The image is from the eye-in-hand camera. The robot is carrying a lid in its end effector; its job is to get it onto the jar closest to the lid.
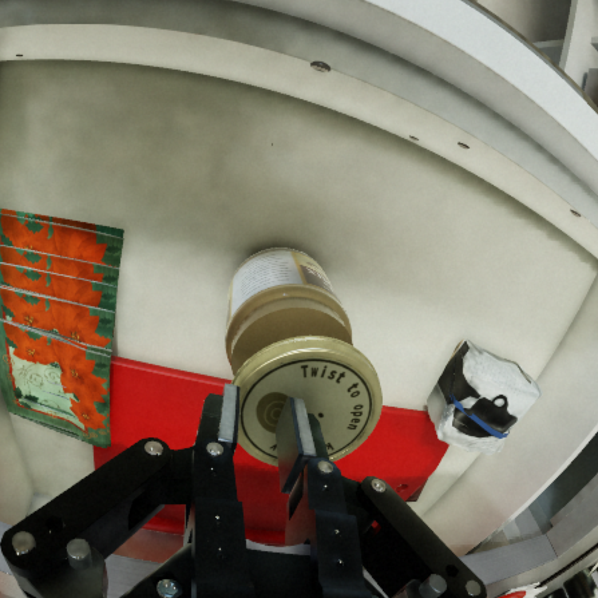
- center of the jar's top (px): [293, 362]
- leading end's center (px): [305, 404]
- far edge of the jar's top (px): [303, 406]
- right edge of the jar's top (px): [354, 349]
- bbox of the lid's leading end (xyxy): [226, 335, 379, 458]
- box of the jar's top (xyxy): [230, 307, 354, 408]
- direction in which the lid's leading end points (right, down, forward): [-0.05, -0.43, 0.90]
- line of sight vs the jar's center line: 37°
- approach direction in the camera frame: [-0.07, -0.52, 0.85]
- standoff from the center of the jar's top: 30.1 mm
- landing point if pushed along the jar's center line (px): [296, 366]
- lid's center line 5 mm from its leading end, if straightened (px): [306, 412]
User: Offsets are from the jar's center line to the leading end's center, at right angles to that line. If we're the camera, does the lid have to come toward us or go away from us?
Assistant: toward us
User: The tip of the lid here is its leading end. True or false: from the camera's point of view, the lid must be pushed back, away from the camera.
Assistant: False
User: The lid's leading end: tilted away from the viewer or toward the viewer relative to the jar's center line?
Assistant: away
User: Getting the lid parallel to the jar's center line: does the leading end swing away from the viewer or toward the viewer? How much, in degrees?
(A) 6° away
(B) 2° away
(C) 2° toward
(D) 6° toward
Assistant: D
